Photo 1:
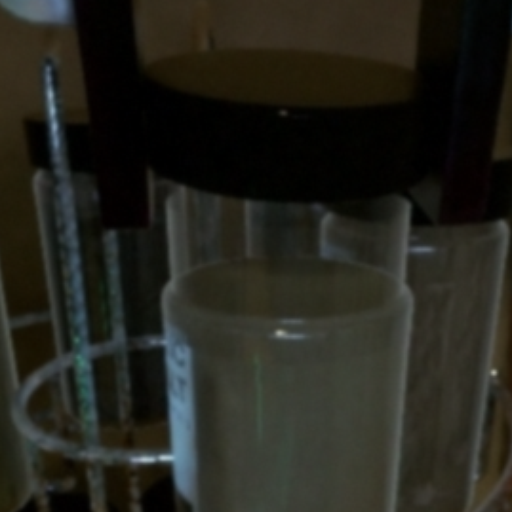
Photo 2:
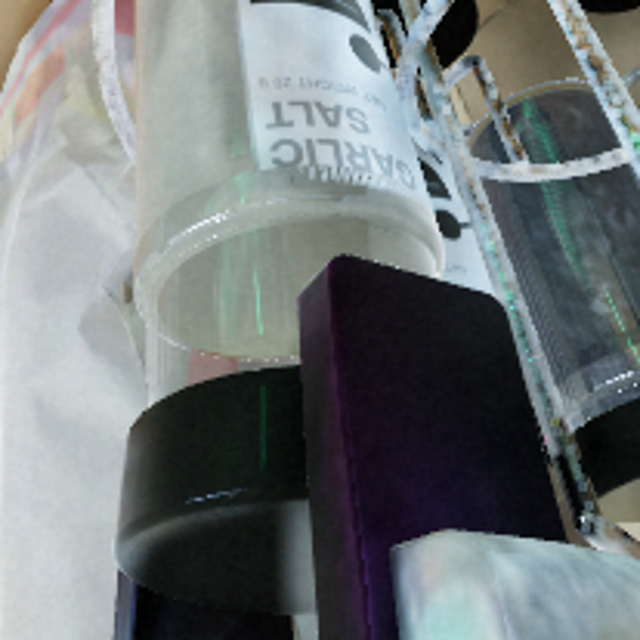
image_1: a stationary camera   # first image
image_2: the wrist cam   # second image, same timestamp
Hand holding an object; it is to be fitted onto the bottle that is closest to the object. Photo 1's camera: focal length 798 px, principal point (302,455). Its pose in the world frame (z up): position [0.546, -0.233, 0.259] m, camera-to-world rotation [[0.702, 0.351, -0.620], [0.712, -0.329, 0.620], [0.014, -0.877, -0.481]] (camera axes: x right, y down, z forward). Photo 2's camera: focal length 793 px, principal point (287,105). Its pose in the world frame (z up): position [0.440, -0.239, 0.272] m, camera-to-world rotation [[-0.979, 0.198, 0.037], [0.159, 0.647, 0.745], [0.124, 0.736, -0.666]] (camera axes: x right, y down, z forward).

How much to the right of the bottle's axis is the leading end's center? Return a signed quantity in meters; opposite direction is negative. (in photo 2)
0.0002

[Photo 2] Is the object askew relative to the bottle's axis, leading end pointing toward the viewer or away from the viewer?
away

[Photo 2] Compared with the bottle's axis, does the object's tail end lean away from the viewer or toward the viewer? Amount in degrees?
toward, 2.9°

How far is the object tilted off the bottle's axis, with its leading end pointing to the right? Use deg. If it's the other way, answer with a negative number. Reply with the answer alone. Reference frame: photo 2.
6.8

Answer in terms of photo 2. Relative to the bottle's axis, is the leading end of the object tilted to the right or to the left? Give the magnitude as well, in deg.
right, 6.8°
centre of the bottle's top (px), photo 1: (287,283)
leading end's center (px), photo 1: (286,157)
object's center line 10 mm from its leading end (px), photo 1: (289,90)
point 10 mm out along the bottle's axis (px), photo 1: (287,224)
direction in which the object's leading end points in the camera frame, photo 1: [-0.05, 0.81, 0.58]
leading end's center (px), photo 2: (317,451)
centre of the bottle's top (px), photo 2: (293,297)
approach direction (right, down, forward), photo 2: [-0.12, -0.74, 0.67]
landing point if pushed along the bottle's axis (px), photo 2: (295,297)
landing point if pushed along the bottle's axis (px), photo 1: (286,283)

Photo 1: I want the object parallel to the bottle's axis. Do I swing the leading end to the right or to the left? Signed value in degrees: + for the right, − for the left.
2.0

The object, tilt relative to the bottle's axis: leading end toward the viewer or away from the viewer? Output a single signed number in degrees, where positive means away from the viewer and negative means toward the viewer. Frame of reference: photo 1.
7.1

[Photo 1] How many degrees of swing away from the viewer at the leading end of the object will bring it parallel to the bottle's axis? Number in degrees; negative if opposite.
-7.1
